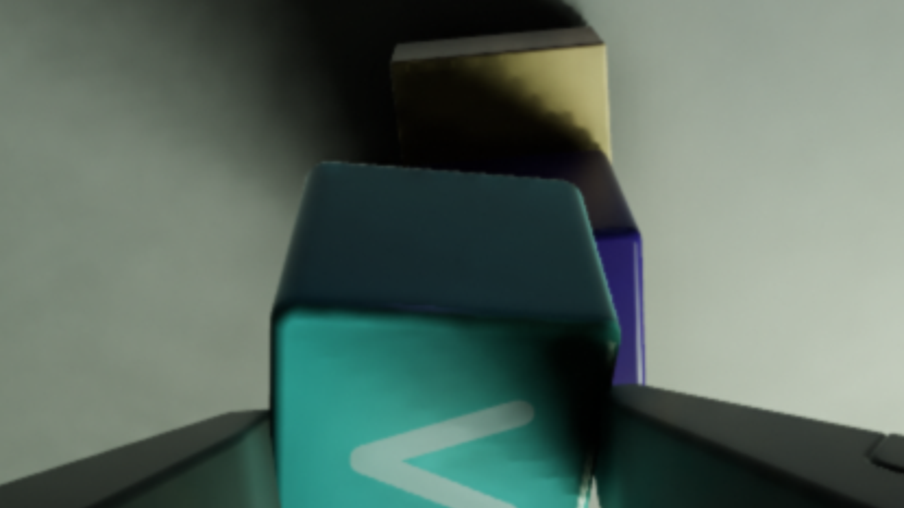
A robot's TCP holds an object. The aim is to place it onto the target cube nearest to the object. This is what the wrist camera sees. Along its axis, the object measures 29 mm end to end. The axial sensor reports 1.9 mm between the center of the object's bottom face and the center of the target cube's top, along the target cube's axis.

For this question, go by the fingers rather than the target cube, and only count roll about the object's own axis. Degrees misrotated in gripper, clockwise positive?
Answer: +8°

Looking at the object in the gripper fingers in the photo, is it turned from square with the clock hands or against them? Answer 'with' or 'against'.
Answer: with

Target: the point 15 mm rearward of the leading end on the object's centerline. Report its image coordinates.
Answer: (436, 361)

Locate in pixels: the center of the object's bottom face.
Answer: (436, 284)

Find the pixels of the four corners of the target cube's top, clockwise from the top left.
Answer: (384, 251), (643, 227), (649, 442), (414, 465)

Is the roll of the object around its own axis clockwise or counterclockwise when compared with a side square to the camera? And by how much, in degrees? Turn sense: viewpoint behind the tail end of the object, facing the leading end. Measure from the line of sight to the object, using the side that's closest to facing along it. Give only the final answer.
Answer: 5 deg clockwise

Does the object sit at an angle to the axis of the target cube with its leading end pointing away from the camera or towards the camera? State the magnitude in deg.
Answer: 4 deg towards

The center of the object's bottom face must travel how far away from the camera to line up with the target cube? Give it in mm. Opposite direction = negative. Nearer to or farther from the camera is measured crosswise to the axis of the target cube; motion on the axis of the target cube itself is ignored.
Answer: 10.5

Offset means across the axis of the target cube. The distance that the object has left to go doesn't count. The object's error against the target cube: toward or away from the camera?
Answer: Toward

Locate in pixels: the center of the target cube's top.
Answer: (524, 352)

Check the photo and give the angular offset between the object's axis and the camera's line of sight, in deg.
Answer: 31

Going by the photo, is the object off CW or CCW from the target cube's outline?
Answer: It's off 11° CW.

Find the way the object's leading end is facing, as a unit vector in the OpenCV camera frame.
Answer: [-0.09, -0.47, 0.88]

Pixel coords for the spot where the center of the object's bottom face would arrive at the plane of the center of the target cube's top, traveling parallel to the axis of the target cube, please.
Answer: (436, 277)
